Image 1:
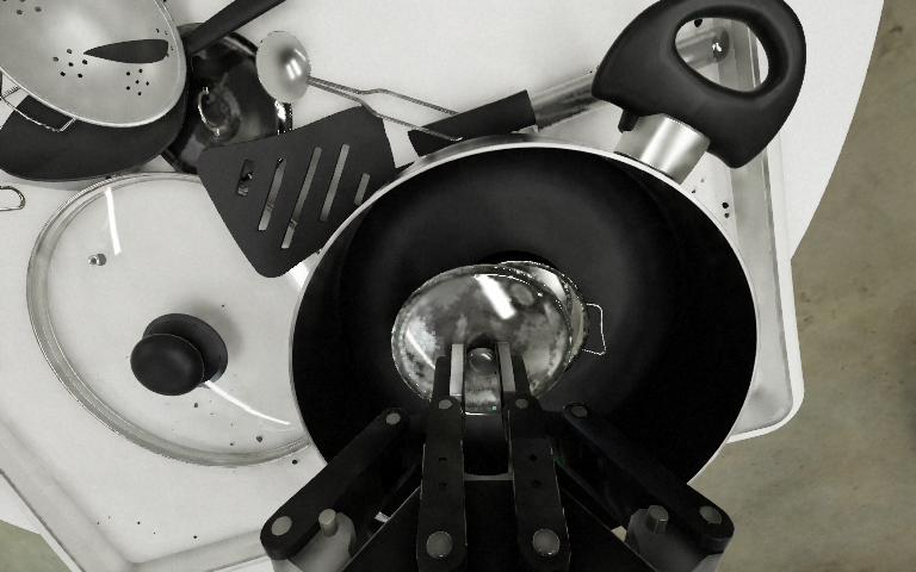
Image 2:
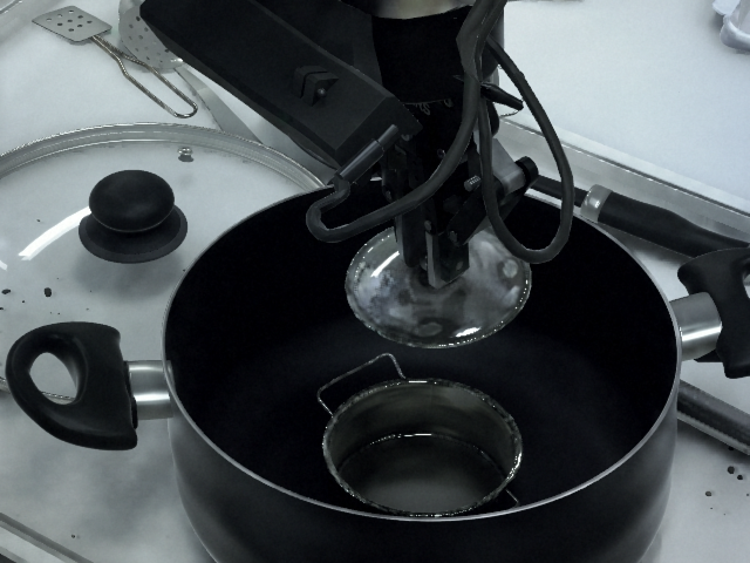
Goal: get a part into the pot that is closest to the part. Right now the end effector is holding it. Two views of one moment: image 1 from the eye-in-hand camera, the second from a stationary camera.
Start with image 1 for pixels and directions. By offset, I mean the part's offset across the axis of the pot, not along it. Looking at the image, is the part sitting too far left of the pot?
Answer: Yes

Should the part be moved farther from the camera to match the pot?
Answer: Yes

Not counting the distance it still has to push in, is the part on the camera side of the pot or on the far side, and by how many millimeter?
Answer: On the camera side, 29 mm.

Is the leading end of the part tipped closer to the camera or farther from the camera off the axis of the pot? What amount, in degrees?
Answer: 6 degrees closer

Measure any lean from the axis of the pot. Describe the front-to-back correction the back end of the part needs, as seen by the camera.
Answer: Leaning toward the camera
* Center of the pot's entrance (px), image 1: (521, 385)
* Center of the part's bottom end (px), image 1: (482, 345)
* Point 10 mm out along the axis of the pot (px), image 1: (523, 396)
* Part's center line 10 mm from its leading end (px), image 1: (483, 357)
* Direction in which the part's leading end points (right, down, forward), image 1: [0.00, -0.45, 0.89]
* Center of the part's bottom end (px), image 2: (438, 282)
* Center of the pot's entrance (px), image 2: (420, 334)
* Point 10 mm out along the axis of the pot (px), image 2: (421, 318)
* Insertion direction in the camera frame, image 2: [-0.01, 0.77, 0.64]
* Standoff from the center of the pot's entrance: 5 mm
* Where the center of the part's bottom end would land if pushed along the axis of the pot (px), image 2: (438, 290)
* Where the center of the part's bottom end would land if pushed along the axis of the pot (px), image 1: (481, 340)
